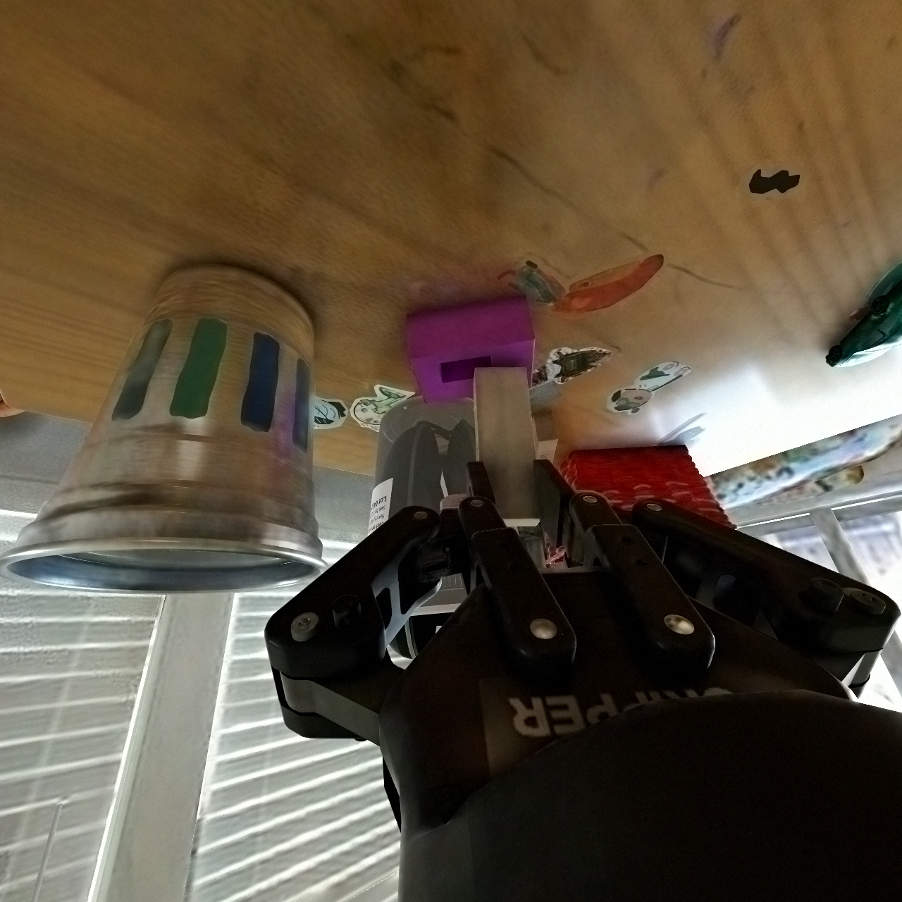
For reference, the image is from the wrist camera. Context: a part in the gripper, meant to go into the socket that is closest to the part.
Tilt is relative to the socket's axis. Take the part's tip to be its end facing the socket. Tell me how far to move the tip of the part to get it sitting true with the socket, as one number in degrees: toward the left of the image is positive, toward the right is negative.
4°
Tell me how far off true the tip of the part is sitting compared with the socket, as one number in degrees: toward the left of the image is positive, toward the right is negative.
-4°
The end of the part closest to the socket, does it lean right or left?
It leans right.
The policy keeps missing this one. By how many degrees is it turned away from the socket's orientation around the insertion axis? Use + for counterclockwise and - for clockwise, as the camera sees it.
-9°
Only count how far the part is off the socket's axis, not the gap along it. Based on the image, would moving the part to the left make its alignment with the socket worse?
No
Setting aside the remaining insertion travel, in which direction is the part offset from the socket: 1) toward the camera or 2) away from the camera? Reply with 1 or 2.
2
